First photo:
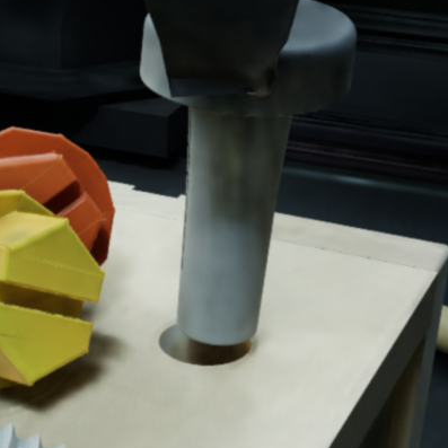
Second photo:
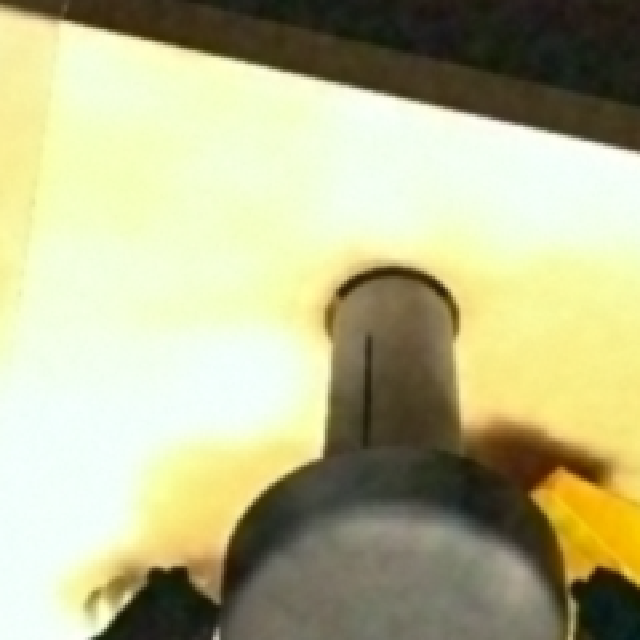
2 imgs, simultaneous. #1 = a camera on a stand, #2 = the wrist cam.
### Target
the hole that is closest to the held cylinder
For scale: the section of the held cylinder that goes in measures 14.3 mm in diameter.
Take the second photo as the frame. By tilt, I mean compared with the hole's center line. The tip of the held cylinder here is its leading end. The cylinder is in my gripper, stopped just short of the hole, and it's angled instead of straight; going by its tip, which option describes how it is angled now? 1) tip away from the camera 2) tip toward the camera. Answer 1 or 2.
1
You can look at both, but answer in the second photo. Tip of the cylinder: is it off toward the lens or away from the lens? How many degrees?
Away from the lens, 2.9°
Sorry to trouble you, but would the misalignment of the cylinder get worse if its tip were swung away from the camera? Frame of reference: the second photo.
Yes
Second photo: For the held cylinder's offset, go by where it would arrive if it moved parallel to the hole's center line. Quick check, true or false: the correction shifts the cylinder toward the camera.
False
